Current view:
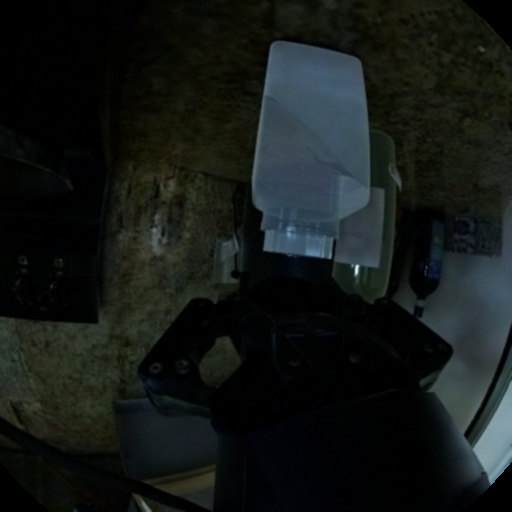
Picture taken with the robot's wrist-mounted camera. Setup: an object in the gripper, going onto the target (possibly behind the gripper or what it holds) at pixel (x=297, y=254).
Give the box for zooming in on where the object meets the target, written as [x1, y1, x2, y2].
[250, 240, 380, 370]
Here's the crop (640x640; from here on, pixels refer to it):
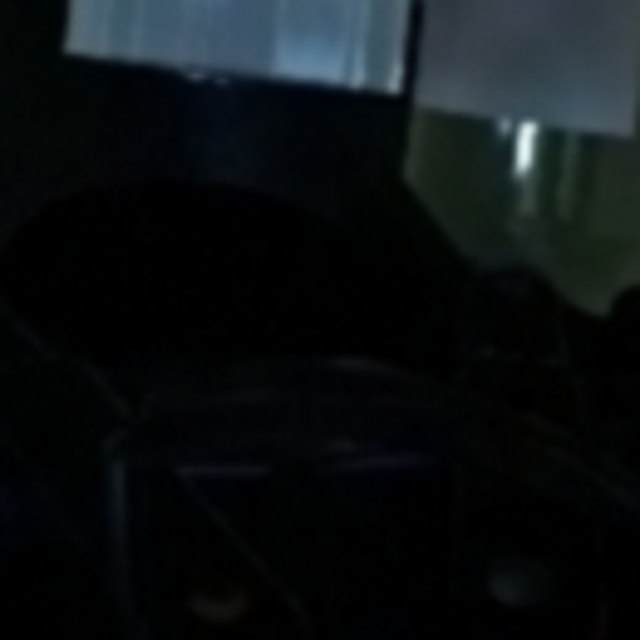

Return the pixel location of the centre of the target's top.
(233, 71)

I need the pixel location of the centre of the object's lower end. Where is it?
(194, 273)

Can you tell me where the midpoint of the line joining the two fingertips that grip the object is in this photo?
(172, 204)

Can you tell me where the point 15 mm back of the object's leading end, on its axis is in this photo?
(184, 358)

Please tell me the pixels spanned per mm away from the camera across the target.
0.1

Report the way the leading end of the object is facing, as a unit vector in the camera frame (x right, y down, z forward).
[0.02, -0.91, -0.40]

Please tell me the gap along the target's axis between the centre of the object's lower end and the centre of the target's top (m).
0.028 m

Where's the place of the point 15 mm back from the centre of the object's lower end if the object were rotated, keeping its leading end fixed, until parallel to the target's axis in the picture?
(179, 376)

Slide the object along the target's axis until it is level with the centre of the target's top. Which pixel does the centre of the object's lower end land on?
(220, 71)

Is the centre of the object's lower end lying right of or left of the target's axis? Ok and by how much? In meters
left, 0.002 m

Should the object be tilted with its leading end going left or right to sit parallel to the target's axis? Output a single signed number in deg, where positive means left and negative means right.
-1

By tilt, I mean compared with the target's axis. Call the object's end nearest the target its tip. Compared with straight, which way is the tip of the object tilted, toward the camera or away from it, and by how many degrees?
Toward the camera, 22°
